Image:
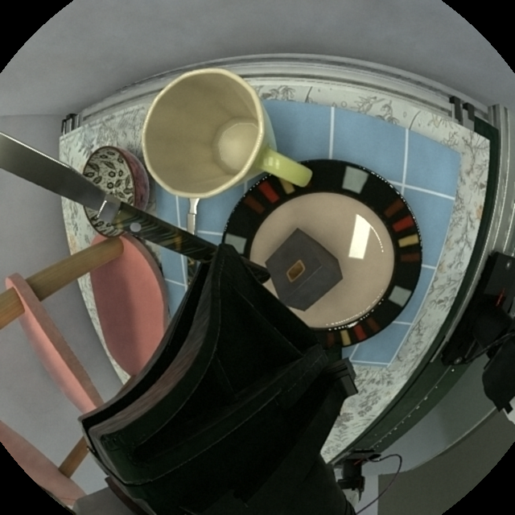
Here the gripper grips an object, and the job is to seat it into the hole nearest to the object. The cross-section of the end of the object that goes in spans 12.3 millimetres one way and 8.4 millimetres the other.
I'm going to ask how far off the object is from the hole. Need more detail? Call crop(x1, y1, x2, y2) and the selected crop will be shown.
crop(240, 240, 340, 340)
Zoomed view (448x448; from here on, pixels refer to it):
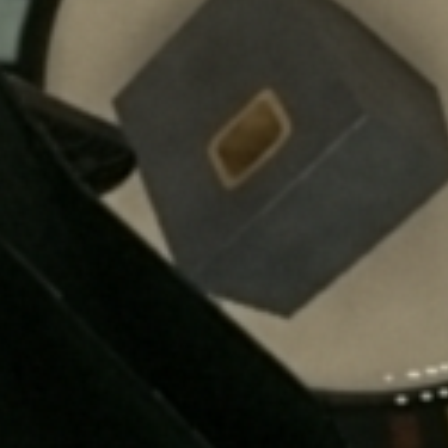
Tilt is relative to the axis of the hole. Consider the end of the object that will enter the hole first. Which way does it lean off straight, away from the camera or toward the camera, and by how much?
Away from the camera, 12°
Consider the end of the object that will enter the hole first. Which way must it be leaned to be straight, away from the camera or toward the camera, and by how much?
Toward the camera, 12°
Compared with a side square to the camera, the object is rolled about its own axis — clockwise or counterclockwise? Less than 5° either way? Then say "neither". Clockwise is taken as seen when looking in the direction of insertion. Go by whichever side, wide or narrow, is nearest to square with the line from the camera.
Clockwise
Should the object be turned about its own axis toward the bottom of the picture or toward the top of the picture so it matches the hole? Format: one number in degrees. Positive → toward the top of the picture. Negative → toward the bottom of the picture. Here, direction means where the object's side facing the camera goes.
0
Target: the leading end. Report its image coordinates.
(117, 168)
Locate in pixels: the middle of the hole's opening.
(248, 139)
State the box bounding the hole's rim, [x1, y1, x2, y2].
[213, 95, 285, 184]
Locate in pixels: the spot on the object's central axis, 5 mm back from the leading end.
(100, 160)
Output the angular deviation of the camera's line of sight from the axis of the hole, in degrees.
46°
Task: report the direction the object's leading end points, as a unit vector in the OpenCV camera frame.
[0.62, 0.31, 0.72]
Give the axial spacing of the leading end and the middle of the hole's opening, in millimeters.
23.9 mm
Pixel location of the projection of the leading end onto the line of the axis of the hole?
(160, 94)
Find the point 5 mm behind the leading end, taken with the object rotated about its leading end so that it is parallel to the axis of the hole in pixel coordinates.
(96, 159)
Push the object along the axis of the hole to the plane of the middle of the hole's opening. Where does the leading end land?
(208, 206)
